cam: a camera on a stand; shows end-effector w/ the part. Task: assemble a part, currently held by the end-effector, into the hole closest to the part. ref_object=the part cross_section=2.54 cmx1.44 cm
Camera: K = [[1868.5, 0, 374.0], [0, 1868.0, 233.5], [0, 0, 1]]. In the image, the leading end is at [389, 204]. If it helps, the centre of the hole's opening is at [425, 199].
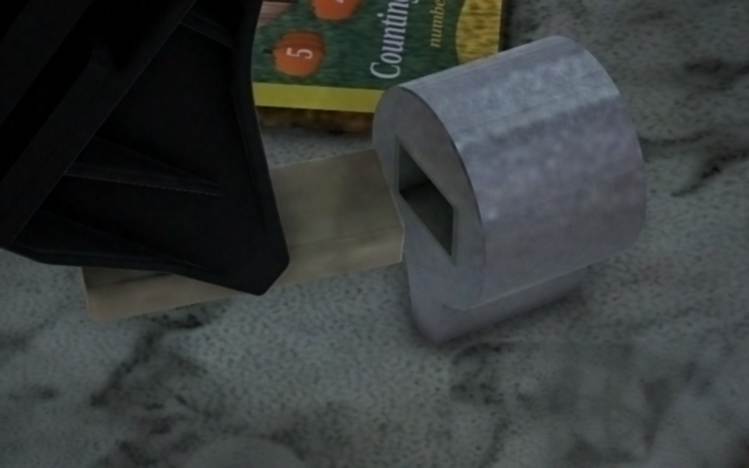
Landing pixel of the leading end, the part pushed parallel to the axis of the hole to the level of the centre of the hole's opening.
[424, 192]
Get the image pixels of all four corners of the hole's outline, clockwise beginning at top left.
[399, 142], [453, 207], [451, 257], [398, 192]
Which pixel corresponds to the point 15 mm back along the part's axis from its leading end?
[329, 216]
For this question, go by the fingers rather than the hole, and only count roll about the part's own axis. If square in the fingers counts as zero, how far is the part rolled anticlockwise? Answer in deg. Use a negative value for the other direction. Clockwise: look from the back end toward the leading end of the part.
-12
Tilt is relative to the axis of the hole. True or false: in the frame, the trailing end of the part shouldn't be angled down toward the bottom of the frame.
False
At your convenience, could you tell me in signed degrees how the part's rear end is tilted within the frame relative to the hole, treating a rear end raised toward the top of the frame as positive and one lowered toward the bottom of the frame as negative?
+8°
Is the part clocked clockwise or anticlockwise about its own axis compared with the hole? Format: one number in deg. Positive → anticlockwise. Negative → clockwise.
-11
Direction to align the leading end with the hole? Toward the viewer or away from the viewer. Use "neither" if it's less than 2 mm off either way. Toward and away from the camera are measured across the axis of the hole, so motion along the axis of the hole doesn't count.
neither
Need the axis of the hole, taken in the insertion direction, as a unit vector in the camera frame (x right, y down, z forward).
[0.89, -0.31, 0.34]
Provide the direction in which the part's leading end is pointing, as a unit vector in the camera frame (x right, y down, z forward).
[0.96, -0.19, 0.20]
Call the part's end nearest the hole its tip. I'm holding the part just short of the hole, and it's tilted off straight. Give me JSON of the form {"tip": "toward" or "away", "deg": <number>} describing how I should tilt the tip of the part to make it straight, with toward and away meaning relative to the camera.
{"tip": "away", "deg": 9}
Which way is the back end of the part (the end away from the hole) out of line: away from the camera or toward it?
Away from the camera
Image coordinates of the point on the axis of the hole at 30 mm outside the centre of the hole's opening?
[314, 237]
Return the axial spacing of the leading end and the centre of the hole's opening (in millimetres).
10
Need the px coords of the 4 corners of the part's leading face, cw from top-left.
[376, 146], [405, 227], [402, 263], [373, 183]
